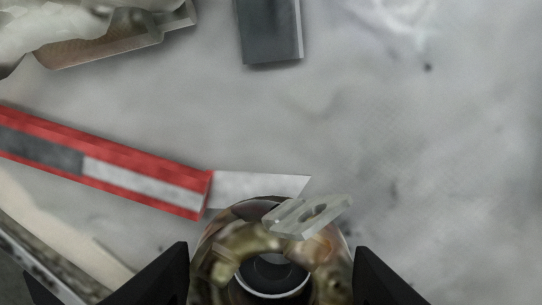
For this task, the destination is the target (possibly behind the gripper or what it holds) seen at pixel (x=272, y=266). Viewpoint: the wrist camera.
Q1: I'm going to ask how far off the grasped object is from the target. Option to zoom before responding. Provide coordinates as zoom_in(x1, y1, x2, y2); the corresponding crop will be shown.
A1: zoom_in(140, 95, 350, 305)
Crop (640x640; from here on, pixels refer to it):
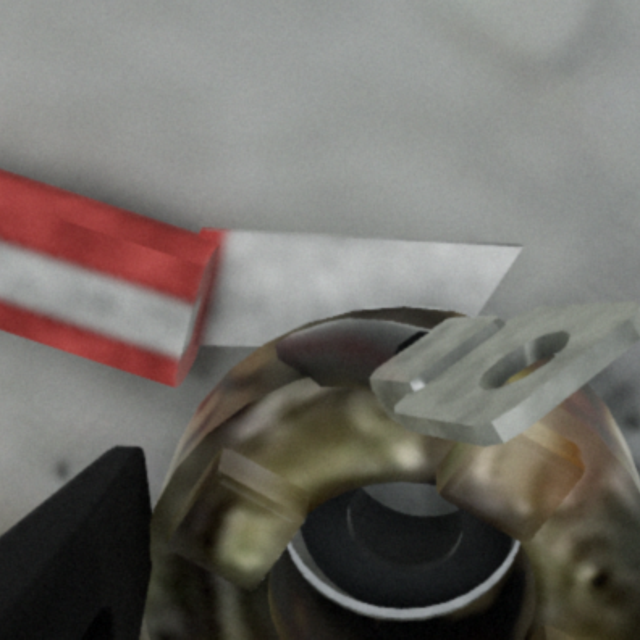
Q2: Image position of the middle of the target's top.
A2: [404, 523]
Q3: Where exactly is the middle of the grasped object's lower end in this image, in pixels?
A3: [402, 509]
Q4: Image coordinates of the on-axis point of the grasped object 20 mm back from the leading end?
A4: [401, 631]
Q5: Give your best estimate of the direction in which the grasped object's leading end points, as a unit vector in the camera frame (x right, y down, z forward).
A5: [0.01, -0.31, 0.95]
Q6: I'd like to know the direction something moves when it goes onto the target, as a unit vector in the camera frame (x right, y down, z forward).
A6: [0.13, -0.29, 0.95]
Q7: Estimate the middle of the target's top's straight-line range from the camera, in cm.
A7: 13.7 cm
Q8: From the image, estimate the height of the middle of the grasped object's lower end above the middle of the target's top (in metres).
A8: 0.003 m
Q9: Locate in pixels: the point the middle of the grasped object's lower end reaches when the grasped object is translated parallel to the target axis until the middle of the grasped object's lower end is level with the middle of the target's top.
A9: [406, 493]
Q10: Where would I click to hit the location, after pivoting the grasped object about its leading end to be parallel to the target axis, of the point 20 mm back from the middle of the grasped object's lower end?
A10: [376, 628]
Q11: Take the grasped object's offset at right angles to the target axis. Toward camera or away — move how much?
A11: 4 mm away from the camera.
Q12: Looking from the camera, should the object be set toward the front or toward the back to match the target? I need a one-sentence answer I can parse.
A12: It should be set toward the back.
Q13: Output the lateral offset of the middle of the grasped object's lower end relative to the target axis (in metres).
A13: 0.004 m
